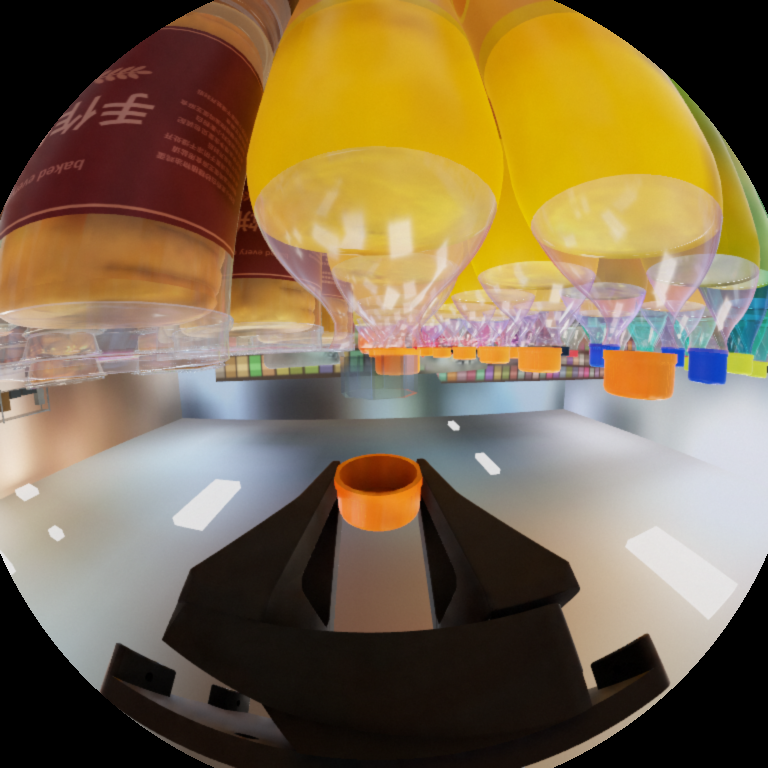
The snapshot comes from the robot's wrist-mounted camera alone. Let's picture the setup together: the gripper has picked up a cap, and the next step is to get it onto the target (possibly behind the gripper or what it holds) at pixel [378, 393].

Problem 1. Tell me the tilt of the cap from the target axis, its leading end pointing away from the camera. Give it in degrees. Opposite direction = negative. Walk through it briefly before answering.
Leading end at (378, 472)
10 mm back along its center line: (378, 495)
If it were straight, that would be at (378, 496)
The difference has a component of 0.9 px farther from the camera
At about 1.29 px/mm, that's 0.9 / 1.29 = 0.7 mm
Its tail end leans asin(0.7 / 10) = 4° that way, so its leading end points closer to the camera
=> -4
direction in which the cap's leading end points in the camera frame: [-0.02, -0.98, -0.19]
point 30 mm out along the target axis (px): (380, 474)
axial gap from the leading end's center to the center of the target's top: 28.0 mm
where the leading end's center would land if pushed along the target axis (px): (376, 394)
